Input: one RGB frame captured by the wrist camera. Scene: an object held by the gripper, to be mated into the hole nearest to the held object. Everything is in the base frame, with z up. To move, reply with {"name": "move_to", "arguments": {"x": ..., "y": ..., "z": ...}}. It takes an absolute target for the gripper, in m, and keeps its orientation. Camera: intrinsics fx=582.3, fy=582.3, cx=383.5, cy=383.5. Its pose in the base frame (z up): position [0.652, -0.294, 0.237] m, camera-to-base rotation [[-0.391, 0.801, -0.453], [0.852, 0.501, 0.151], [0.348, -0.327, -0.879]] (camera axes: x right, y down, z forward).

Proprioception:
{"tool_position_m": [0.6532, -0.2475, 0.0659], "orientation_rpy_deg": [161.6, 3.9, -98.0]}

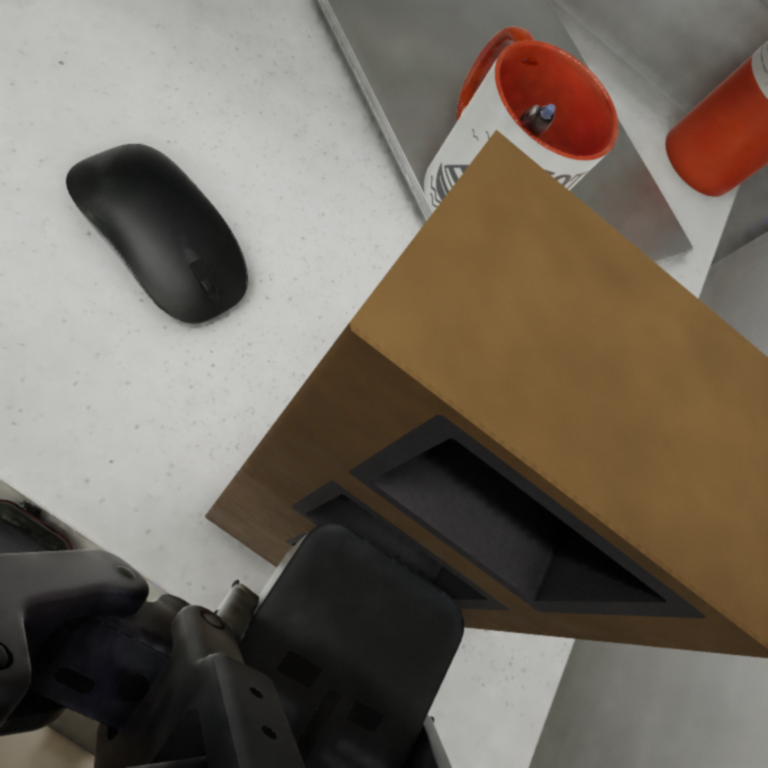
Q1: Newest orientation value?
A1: [161.6, 3.9, -98.0]
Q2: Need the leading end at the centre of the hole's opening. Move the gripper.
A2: {"name": "move_to", "arguments": {"x": 0.6481, "y": -0.2468, "z": 0.0655}}
